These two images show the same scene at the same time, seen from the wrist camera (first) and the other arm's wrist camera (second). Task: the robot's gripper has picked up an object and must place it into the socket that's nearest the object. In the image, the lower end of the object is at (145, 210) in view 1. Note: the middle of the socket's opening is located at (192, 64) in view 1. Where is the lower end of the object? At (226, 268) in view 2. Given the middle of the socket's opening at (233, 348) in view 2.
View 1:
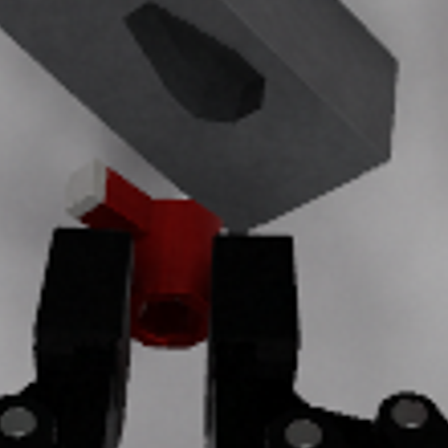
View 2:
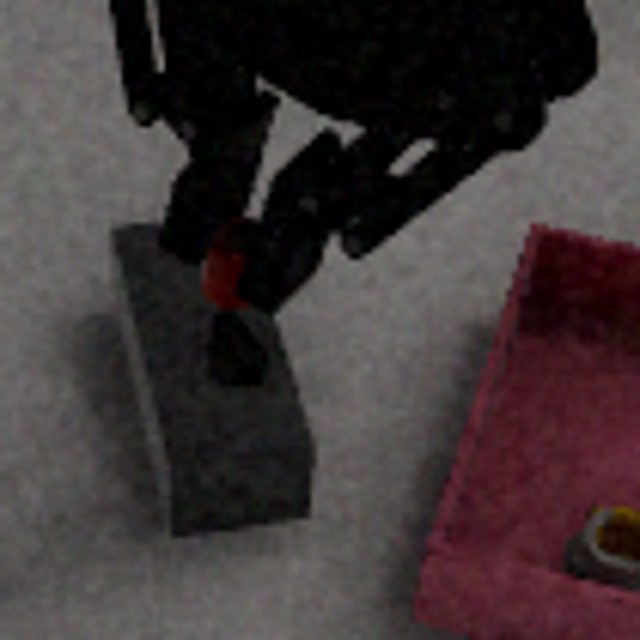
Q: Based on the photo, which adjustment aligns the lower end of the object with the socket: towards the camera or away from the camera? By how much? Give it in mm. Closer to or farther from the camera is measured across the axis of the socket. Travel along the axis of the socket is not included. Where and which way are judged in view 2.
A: Away, 2.5 mm

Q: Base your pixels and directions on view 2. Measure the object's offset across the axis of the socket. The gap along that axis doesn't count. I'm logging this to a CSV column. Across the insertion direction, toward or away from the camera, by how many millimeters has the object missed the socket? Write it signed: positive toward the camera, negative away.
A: 2.5

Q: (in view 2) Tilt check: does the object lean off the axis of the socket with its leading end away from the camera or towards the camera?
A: Away

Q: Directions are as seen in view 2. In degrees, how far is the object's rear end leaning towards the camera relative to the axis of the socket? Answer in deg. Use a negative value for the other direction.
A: 6

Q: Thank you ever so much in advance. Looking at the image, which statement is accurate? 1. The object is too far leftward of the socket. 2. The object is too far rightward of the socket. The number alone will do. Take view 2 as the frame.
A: 1

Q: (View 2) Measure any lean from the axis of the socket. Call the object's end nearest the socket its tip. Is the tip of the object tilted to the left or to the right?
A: The tip is tilted to the left.

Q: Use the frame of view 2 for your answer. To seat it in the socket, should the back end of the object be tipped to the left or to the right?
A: left
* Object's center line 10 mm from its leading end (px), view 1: (140, 273)
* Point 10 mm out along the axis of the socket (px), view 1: (177, 110)
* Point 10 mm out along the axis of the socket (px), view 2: (234, 314)
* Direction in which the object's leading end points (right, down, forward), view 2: [-0.13, 0.44, 0.89]
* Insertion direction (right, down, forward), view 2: [0.01, 0.54, 0.84]
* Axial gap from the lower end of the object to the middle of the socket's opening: 25.5 mm
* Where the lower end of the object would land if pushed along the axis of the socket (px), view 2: (223, 356)
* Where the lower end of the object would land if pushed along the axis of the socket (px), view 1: (189, 81)

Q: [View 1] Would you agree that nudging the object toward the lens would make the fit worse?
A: No

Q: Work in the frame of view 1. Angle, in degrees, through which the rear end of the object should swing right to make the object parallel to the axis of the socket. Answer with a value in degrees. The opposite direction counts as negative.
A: -10

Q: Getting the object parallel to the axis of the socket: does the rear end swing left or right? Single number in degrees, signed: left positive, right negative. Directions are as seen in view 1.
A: 10
